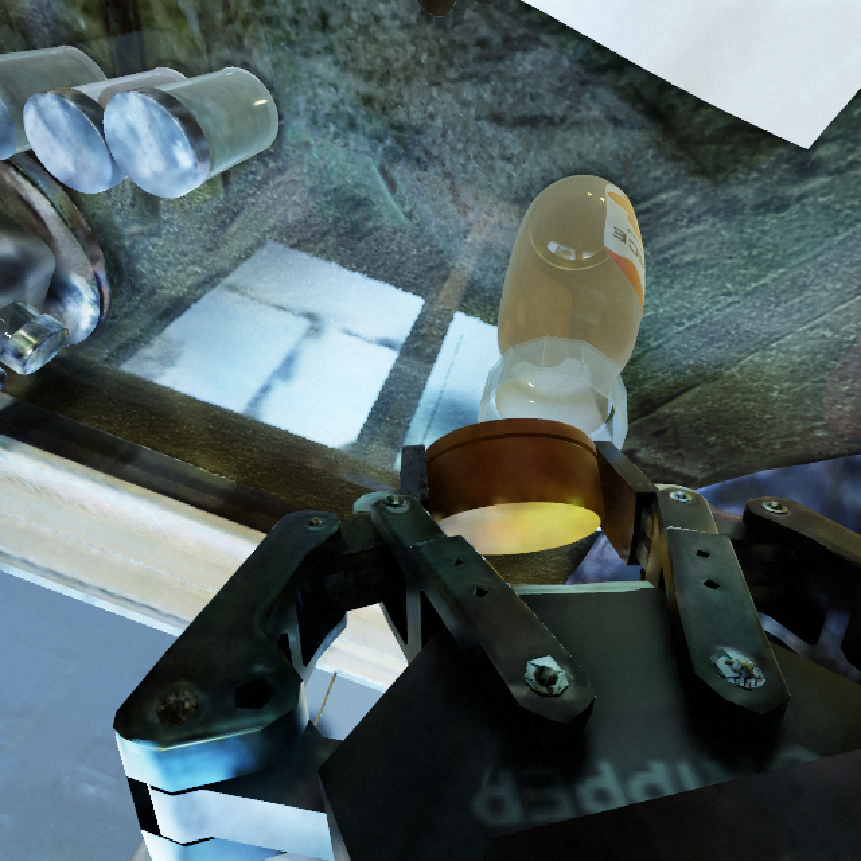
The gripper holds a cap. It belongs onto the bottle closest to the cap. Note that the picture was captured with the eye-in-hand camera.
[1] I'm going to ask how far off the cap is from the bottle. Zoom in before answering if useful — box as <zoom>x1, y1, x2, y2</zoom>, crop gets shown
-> <zoom>350, 230, 770, 650</zoom>
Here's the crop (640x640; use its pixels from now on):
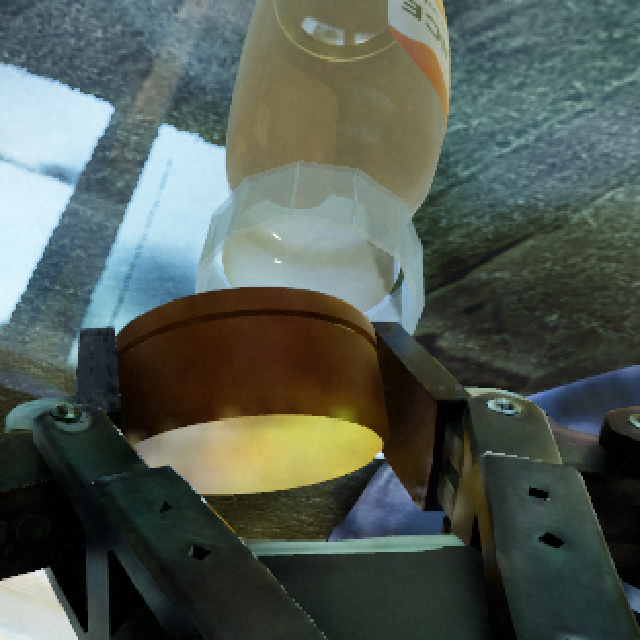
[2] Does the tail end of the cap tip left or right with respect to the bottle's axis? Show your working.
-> Leading end at (238, 348)
20 mm back along its center line: (248, 441)
If it were straight, that would be at (223, 422)
The difference has a component of 27.0 px right
At about 5.32 px/mm, that's 27.0 / 5.32 = 5.1 mm
Its tail end leans asin(5.1 / 20) = 15° that way, so its leading end points left
=> right
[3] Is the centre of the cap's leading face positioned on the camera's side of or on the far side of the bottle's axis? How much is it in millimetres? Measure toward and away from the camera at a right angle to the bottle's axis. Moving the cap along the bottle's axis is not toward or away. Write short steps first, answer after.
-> Leading end at (238, 348), bottle at (303, 307)
Gap along the axis ≈ 13.3 mm
Pushed straight on, it lands at (246, 306)
Its miss has a component of 7.6 px away from the camera
Scale that way ≈ 3.48 px/mm
Offset = 7.6 / 3.48 = 2.2 mm
=> far side, 2.2 mm
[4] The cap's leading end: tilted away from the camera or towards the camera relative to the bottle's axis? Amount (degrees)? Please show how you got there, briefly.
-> If it were straight, the cap would be seen about 45° from end-on
It's seen about 65° from end-on
Its tail end leans 65 - 45 = 20° away from the camera, so its leading end points towards the camera
=> towards, 20°
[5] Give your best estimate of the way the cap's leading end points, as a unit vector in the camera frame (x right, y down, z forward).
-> [-0.03, -0.87, 0.49]
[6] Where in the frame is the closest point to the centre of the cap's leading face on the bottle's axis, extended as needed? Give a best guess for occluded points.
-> (297, 351)
